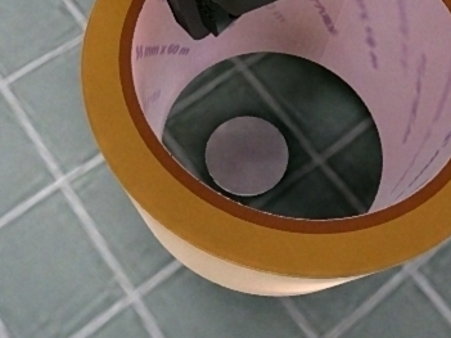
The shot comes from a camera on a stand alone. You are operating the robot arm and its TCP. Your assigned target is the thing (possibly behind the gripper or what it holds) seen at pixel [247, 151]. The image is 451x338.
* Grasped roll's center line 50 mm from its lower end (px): (302, 62)
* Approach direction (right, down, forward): [-0.01, 0.33, 0.94]
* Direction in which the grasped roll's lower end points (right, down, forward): [-0.09, 0.36, 0.93]
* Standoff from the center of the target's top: 5 mm
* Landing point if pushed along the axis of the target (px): (273, 151)
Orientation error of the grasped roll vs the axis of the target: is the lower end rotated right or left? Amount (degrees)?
Left, 4.3°
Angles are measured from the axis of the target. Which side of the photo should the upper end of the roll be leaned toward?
The left.
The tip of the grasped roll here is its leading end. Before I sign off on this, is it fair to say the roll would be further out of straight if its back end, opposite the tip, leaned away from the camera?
Yes
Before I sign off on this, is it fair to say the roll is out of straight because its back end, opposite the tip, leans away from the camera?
Yes
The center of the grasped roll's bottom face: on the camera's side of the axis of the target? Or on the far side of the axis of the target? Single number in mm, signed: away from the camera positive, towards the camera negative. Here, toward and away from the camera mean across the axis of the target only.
1
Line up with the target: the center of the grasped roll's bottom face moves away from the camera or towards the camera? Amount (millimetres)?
Towards, 1 mm
